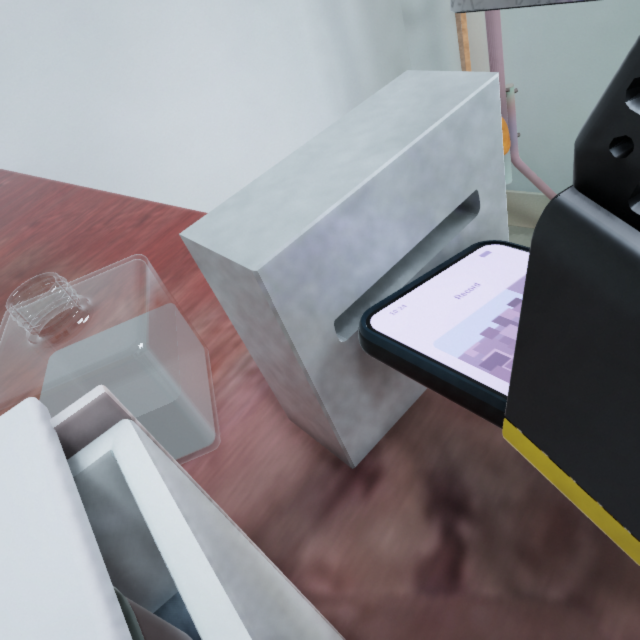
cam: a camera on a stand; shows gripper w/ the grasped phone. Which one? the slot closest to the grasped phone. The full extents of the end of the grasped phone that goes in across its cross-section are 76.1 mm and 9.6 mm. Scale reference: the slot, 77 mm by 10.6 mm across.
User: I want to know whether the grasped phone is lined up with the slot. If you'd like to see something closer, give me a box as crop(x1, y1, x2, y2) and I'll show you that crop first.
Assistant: crop(230, 130, 530, 430)
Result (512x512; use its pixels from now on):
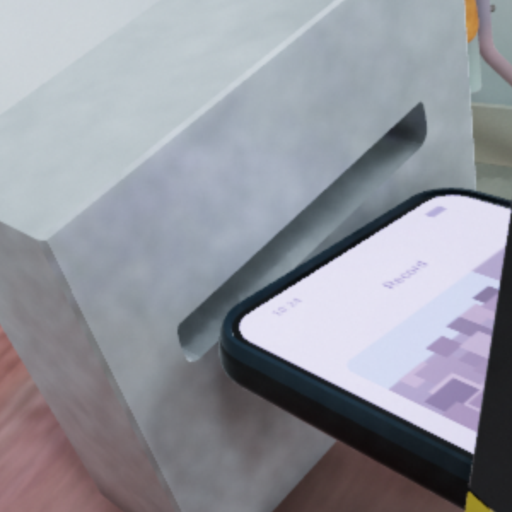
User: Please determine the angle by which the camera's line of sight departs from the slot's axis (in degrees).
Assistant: 55.2
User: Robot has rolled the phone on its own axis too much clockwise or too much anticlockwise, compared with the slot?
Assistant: clockwise
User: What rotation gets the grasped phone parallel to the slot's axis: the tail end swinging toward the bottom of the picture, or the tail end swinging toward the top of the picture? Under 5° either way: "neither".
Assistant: neither
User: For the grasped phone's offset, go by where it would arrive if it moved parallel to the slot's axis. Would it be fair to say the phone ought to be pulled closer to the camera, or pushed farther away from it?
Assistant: pulled
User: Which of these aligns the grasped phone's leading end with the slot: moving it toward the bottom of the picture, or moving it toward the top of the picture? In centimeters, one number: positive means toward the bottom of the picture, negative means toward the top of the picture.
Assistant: -0.6
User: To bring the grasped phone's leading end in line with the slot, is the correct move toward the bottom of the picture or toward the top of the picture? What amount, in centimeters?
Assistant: 0.6 cm up
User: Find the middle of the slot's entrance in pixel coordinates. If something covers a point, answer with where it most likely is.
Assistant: [313, 225]
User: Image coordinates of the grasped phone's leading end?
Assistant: [328, 262]
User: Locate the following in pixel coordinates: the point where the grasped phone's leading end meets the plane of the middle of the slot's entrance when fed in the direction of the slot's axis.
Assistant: [320, 260]
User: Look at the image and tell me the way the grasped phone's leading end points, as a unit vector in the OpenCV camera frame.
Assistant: [-0.66, -0.36, 0.67]
